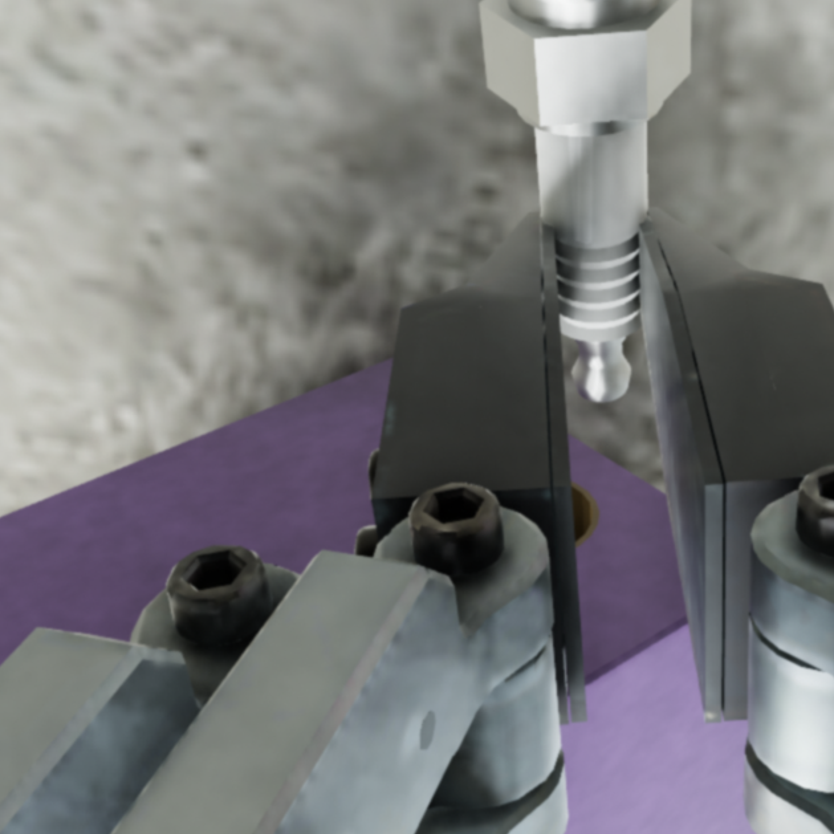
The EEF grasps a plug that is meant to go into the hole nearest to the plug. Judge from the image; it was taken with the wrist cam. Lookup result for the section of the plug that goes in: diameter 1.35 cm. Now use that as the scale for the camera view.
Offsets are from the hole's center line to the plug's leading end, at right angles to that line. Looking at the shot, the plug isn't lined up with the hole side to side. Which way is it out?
Right
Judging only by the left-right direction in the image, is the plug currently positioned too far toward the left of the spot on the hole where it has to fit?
No
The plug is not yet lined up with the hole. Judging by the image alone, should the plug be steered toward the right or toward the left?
Toward the left
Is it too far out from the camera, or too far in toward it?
Too far in toward the camera, 2.6 mm.
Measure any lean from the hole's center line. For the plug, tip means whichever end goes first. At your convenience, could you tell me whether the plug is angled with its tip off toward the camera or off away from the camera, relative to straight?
Away
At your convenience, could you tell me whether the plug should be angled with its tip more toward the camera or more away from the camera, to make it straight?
Toward
